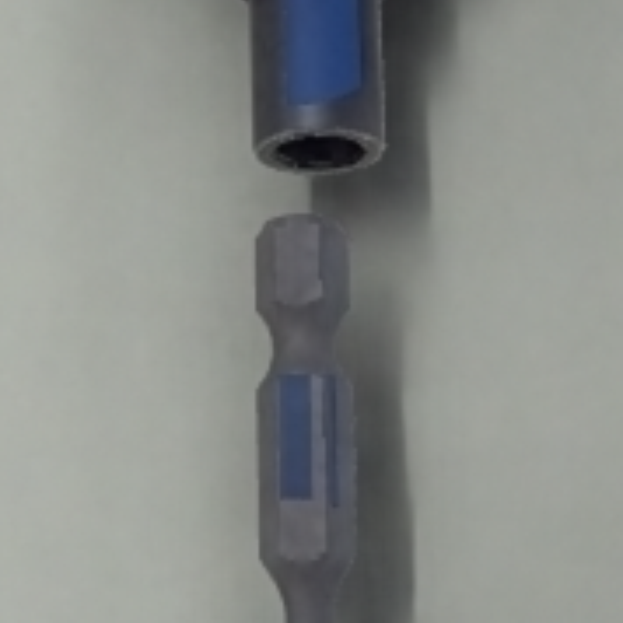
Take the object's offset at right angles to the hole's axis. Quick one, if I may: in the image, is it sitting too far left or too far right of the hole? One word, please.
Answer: left
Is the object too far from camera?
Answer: No
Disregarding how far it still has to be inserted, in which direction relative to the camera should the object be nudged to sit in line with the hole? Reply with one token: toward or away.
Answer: away
